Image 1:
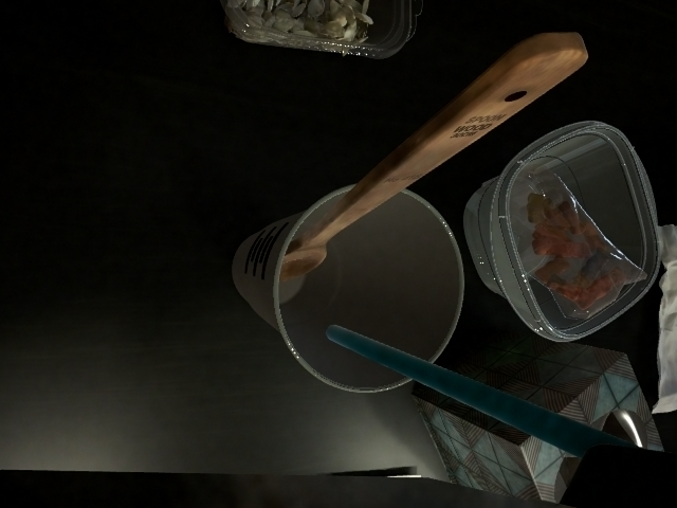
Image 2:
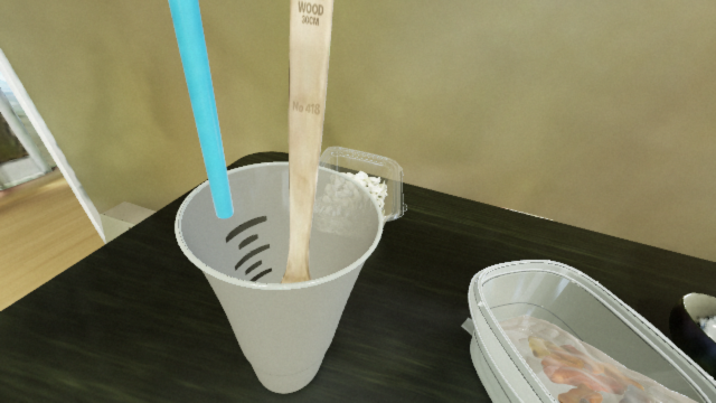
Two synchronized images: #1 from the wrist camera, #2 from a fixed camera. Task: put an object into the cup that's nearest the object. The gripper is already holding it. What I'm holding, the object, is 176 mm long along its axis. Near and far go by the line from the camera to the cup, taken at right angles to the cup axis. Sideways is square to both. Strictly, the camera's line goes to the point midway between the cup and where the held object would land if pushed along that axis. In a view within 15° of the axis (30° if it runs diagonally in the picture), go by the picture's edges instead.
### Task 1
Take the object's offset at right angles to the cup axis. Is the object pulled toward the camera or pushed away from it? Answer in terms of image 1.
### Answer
pulled
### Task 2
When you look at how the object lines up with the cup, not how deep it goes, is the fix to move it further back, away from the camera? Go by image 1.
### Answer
Yes
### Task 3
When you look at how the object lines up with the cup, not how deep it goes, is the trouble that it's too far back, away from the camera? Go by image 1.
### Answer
No
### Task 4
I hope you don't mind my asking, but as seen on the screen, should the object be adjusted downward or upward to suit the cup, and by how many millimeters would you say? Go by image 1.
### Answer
Upward, 25 mm
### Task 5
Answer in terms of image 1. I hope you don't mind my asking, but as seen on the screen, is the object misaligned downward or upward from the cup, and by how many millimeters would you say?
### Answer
Downward, 25 mm
